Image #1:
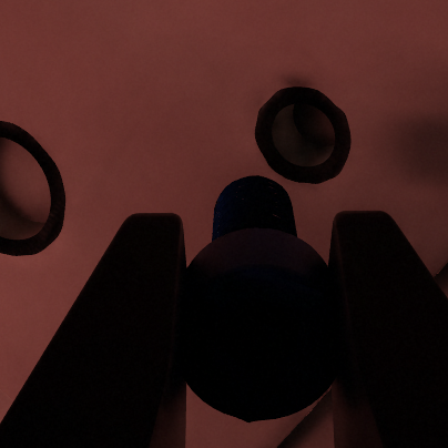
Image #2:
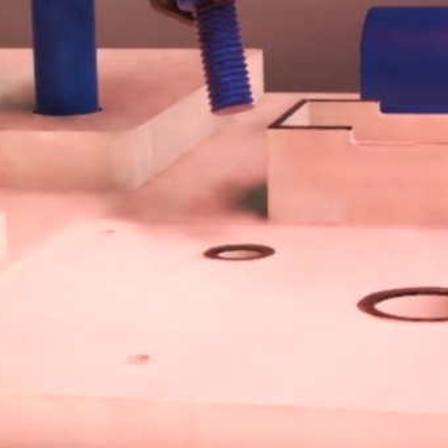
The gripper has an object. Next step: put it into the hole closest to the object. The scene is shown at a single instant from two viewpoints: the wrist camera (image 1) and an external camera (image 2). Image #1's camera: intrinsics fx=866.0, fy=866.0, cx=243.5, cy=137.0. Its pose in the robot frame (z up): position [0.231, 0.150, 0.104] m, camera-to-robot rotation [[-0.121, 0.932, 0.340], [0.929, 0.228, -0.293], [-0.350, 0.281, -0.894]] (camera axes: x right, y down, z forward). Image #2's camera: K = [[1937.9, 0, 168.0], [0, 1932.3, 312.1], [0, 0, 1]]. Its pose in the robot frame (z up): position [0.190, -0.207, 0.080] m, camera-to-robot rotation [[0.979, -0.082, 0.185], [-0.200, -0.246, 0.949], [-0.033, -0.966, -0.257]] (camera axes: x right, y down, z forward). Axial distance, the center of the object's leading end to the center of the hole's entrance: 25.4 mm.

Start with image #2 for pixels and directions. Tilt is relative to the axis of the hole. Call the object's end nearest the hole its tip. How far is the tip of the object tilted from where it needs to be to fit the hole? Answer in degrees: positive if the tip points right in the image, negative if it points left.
+9°

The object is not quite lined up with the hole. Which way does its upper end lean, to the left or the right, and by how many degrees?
To the left, 9°
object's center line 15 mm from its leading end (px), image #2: (218,28)
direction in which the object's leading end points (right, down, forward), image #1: [-0.01, -0.27, 0.96]
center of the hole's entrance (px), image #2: (239,252)

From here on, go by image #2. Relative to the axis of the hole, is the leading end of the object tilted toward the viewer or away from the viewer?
toward

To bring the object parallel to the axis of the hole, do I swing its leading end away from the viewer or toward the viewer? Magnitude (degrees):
away, 19°
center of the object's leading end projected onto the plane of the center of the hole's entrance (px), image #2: (236,249)
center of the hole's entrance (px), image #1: (302,136)
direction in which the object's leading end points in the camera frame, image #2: [0.17, 0.98, -0.08]
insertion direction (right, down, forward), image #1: [0.35, -0.28, 0.89]
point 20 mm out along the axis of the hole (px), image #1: (249,187)

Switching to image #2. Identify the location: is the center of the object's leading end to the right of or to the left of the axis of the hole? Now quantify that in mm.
left, 1 mm

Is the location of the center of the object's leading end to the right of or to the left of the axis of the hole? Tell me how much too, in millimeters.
left, 1 mm
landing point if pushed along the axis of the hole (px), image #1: (320,141)
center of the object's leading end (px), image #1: (253,210)
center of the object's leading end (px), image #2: (232,110)

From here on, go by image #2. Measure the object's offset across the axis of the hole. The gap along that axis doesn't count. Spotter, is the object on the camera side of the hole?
No

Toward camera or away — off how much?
2 mm away from the camera.
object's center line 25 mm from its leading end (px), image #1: (259,328)
